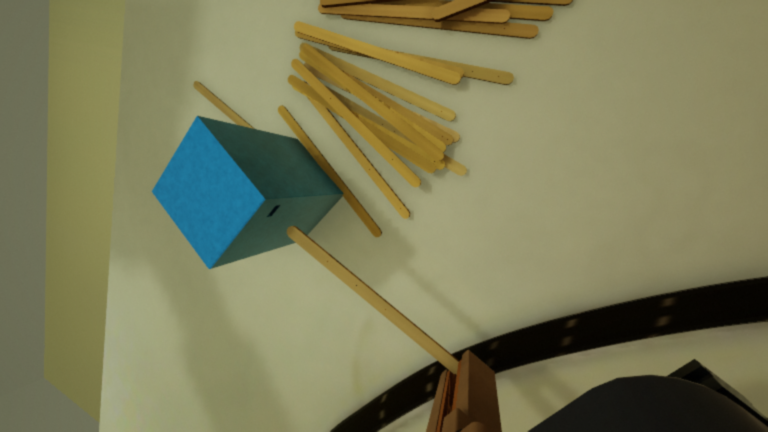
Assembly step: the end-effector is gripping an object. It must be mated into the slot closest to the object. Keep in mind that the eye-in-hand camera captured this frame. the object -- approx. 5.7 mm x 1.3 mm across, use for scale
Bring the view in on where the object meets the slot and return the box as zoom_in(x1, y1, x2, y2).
zoom_in(250, 160, 360, 270)
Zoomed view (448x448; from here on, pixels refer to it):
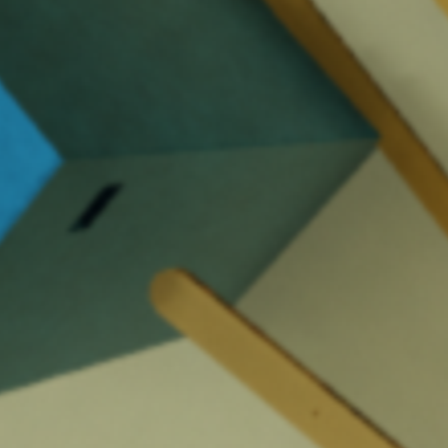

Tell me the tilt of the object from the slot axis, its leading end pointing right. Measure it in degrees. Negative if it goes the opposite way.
-10

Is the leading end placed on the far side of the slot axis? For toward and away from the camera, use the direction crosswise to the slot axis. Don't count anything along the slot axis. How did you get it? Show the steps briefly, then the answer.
Leading end at (156,278), slot at (95,208)
Gap along the axis ≈ 9.2 mm
Pushed straight in, it lands at (107,217)
Its miss has a component of 14.7 px to the far side
Scale that way ≈ 3.55 px/mm
Offset = 14.7 / 3.55 = 4.1 mm
Final answer: Yes
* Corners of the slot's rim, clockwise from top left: (104,186), (124,184), (87,229), (67,232)
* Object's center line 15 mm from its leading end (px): (257,361)
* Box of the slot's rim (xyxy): [67, 184, 124, 232]
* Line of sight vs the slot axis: 67°
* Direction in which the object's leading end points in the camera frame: [-0.78, -0.62, 0.10]
